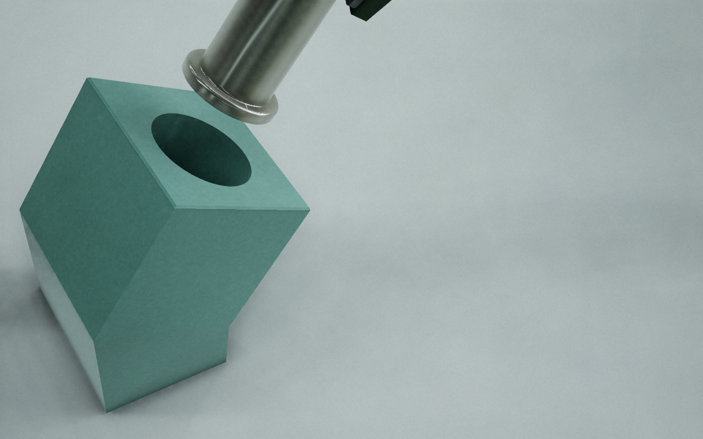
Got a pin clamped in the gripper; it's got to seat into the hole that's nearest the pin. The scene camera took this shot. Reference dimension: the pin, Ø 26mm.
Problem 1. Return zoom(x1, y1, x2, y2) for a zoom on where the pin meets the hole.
zoom(50, 0, 310, 260)
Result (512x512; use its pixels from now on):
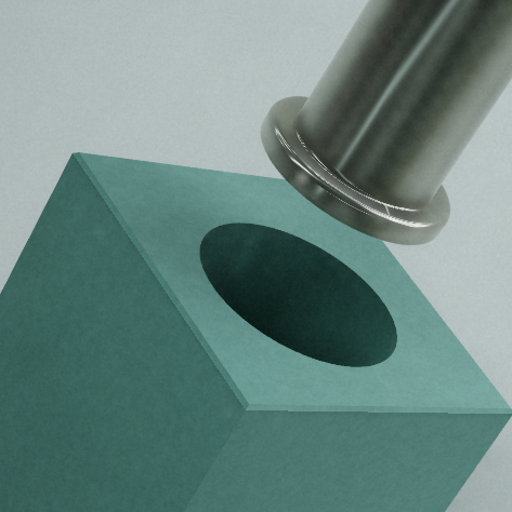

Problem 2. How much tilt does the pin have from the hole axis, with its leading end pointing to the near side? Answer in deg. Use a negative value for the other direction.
1.2

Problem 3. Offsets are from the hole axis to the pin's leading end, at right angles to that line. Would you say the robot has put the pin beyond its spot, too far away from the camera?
Yes

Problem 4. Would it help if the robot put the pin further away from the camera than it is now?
No

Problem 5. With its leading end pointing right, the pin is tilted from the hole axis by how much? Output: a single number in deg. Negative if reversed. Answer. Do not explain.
-1.5

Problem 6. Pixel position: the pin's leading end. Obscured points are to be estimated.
(350, 180)

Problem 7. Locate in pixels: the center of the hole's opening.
(300, 293)

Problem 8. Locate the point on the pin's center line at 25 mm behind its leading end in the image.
(453, 20)

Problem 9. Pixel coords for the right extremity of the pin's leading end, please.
(437, 236)

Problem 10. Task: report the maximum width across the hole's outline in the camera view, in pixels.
221 px

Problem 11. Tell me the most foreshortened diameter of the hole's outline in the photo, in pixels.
103 px

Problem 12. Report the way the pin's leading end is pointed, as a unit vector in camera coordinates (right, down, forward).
[-0.55, 0.72, 0.43]

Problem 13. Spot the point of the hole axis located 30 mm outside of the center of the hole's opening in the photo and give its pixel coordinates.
(412, 108)

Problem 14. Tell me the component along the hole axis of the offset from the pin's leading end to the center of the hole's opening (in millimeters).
17 mm

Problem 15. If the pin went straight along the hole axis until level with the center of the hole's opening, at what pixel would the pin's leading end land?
(290, 280)
